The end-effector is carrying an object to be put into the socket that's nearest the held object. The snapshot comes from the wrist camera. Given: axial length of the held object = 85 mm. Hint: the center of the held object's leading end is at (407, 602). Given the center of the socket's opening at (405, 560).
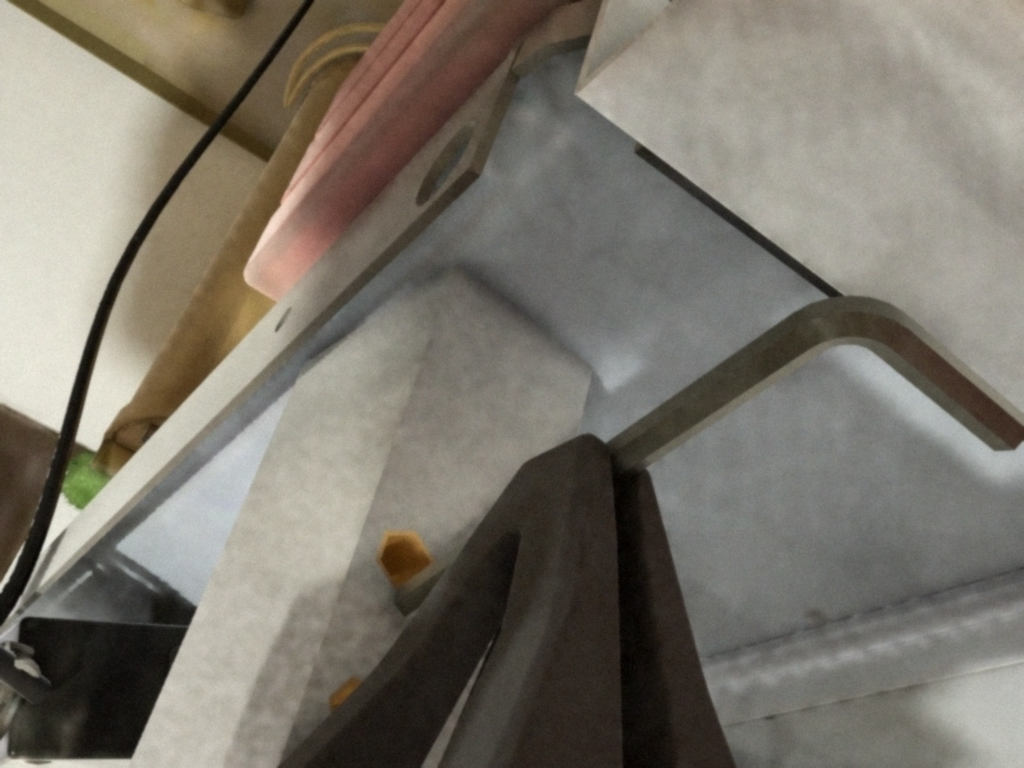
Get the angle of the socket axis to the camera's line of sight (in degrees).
38
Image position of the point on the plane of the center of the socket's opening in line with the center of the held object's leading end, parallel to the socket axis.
(403, 603)
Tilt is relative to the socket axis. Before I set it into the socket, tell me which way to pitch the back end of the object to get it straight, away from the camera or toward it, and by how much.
Toward the camera by 6°
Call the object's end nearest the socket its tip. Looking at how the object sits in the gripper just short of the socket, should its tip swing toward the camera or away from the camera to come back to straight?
Its tip should swing 6° away from the camera.
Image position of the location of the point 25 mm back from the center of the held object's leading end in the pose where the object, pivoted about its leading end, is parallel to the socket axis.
(515, 564)
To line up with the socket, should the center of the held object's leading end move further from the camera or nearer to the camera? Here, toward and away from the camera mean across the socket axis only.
Further
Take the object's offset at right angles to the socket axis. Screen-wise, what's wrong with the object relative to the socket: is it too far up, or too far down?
It's too far down on the screen.
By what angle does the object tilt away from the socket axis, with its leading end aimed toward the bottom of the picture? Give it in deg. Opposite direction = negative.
+9
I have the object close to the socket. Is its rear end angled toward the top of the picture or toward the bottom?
Top
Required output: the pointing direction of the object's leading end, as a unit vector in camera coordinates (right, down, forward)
[-0.64, 0.50, 0.58]
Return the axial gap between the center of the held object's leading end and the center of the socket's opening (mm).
1.1
